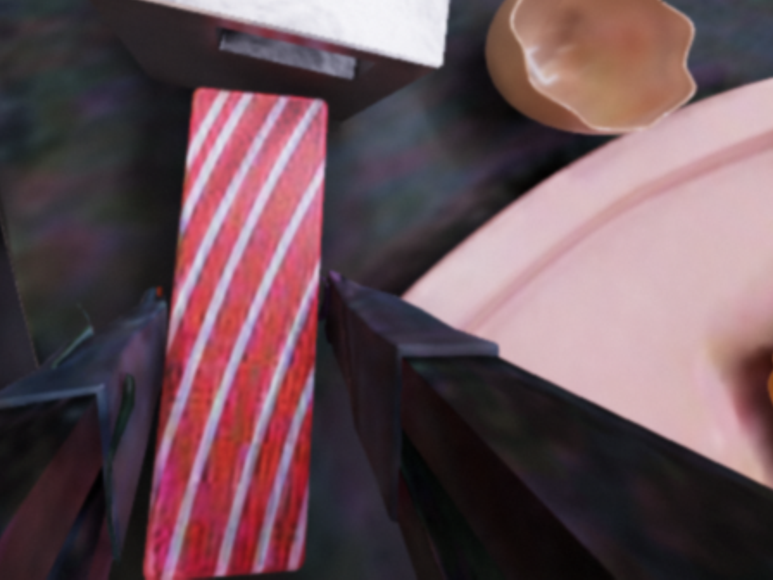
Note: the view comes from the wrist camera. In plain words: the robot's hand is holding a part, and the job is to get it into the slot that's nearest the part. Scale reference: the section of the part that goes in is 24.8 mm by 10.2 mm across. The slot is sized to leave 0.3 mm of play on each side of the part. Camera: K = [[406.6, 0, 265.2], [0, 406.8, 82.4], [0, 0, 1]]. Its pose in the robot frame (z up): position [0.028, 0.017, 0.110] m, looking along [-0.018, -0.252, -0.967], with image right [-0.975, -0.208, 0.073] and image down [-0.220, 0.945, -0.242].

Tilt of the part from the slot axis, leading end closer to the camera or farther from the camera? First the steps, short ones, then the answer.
If it were straight, the part would be seen about 77° from end-on
It's seen about 82° from end-on
Its tail end leans 82 - 77 = 5° farther from the camera, so its leading end points closer to the camera
Final answer: closer
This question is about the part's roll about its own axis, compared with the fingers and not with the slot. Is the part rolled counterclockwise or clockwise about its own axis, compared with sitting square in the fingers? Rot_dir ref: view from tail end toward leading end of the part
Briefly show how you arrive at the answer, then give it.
Across its leading end, its midline runs from (194, 89) to (320, 102)
Square in the fingers, that would run from (194, 90) to (322, 101)
So it's rolled about 6° clockwise
Final answer: clockwise
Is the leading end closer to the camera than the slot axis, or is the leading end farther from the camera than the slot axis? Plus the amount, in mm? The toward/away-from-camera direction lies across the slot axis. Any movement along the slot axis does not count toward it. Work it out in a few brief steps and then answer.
Leading end at (259, 96), slot at (291, 55)
Gap along the axis ≈ 5.2 mm
Pushed straight in, it lands at (264, 71)
Its miss has a component of 20.8 px farther from the camera
Scale that way ≈ 1.66 px/mm
Offset = 20.8 / 1.66 = 12.5 mm
Final answer: 12.5 mm farther
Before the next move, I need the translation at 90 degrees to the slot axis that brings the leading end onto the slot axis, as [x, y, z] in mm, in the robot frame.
[-3.6, 0.0, 12.7]
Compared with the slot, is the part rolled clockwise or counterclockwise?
clockwise
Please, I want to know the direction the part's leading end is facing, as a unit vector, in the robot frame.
[0.14, -0.99, 0.08]
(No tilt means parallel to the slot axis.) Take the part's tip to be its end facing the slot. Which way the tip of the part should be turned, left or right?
It should be turned to the right.
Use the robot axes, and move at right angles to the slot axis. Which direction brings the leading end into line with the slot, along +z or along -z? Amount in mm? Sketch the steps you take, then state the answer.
Move right ≈ 4.1 mm, along [-1.00, 0.00, 0.04]
Move farther from the camera ≈ -12.5 mm, along [-0.04, 0.00, -1.00]
z: 4.1 × 0.04 + -12.5 × -1.0 = 12.7 mm
Final answer: 12.7 mm +z
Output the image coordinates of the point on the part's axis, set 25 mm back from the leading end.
(248, 231)
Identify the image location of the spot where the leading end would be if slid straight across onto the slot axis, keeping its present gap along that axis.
(285, 84)
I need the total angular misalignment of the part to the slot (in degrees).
9
